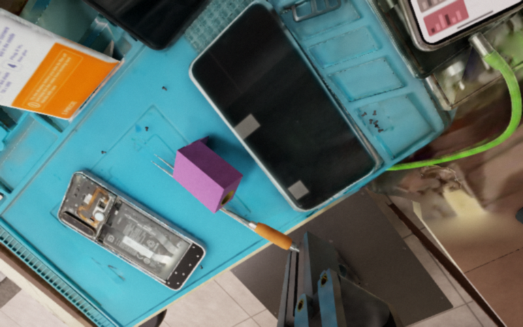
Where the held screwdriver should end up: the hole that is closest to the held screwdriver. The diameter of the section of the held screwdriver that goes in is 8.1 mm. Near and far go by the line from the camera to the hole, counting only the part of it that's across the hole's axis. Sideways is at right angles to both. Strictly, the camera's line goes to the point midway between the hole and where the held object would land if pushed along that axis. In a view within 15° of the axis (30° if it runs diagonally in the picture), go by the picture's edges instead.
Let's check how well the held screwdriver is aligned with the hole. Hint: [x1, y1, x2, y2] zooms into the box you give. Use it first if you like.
[180, 160, 280, 260]
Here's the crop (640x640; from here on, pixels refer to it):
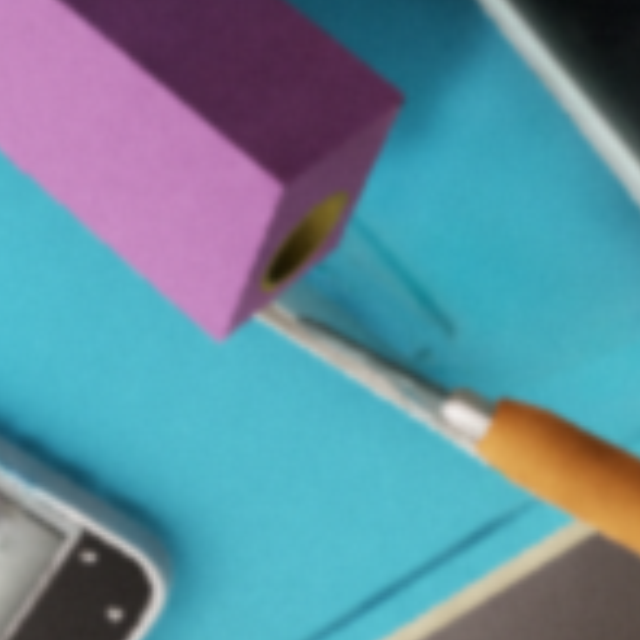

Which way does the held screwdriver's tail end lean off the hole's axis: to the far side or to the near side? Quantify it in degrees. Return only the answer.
far side, 13 deg

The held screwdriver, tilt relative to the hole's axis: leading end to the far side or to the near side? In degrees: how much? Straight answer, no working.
near side, 13 deg

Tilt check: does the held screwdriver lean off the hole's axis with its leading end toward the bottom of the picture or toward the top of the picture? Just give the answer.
down

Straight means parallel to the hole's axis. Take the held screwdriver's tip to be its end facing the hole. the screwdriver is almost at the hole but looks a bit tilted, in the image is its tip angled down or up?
its tip is angled down.

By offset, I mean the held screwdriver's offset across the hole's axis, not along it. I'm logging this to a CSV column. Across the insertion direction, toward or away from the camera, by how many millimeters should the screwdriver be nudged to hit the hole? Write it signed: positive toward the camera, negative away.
-7

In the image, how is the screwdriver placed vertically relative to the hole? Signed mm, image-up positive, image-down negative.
-7 mm

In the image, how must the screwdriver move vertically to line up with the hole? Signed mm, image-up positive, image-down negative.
+7 mm

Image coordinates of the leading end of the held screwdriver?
[295, 317]

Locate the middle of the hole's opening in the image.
[304, 241]

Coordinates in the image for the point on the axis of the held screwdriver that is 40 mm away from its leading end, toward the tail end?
[600, 483]

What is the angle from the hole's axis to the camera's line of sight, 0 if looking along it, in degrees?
75 deg

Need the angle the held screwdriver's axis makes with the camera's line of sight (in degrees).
90 deg

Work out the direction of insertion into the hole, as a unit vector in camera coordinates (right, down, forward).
[-0.78, -0.59, 0.23]

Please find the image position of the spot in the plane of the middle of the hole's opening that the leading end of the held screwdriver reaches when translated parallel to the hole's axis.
[250, 279]
